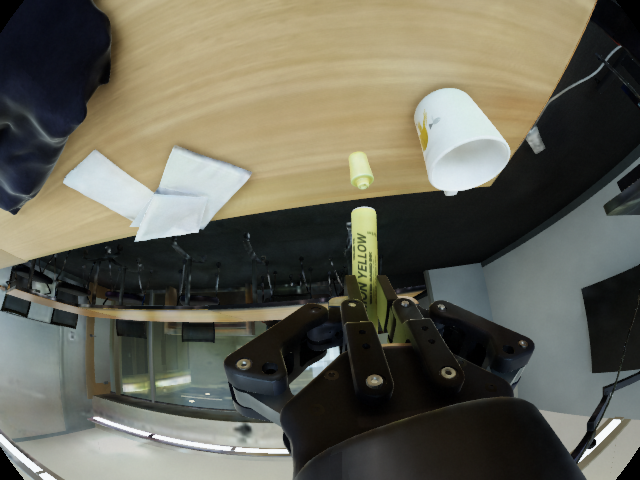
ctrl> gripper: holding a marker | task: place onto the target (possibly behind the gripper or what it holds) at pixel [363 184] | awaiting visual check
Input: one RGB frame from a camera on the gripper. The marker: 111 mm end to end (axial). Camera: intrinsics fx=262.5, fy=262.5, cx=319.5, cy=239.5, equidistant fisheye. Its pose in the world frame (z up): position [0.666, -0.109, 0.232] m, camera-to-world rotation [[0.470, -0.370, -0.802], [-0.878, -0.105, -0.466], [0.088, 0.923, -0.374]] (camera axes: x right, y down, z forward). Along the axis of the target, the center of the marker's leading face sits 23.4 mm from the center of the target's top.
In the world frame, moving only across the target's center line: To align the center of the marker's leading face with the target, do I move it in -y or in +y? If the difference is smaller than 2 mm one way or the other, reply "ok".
-y
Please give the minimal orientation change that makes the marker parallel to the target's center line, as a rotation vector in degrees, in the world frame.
[5, 5, 0]
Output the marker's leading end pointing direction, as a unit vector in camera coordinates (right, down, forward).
[0.03, -0.94, 0.34]
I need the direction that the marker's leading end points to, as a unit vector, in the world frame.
[0.09, -0.09, -0.99]
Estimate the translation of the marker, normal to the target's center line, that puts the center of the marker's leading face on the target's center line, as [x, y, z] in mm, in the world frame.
[2.3, -2.8, 0.0]
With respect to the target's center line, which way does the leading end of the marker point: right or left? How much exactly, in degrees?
Right, 7.1°
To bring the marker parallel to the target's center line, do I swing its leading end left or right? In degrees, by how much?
Left, 7.1°
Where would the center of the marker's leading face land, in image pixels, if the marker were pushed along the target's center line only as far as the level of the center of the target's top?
[358, 185]
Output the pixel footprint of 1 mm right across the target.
1.3
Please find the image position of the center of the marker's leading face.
[363, 211]
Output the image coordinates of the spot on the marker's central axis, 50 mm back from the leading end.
[365, 278]
